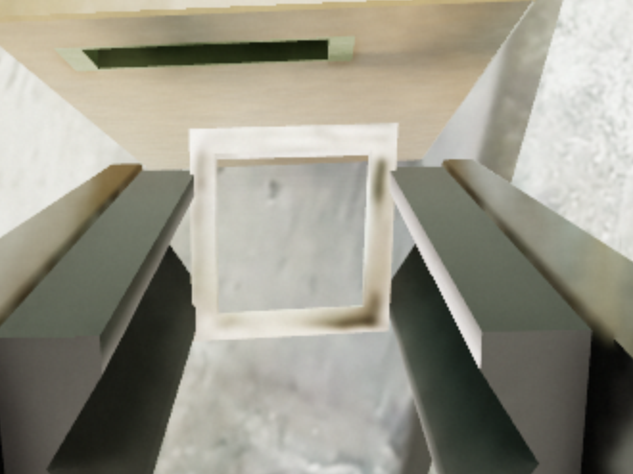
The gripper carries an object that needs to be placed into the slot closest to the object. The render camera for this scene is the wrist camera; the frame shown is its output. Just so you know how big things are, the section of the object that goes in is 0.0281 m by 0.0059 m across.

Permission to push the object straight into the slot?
No. Twist the object 2° counterclockwise, as seen from its tail end. Shift the object 11.1 mm left and 2.5 mm to the near side. Then slide it straight in.
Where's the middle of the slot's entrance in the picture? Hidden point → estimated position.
[208, 54]
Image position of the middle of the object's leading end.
[293, 129]
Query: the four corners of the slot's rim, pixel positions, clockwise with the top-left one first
[80, 49], [329, 39], [328, 59], [98, 68]
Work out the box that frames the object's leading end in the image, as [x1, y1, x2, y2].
[189, 123, 397, 135]
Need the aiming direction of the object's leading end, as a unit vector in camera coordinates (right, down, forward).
[-0.03, -1.00, 0.00]
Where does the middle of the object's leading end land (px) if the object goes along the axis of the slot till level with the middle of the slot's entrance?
[290, 57]
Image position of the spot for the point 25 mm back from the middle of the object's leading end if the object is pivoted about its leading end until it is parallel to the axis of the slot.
[299, 312]
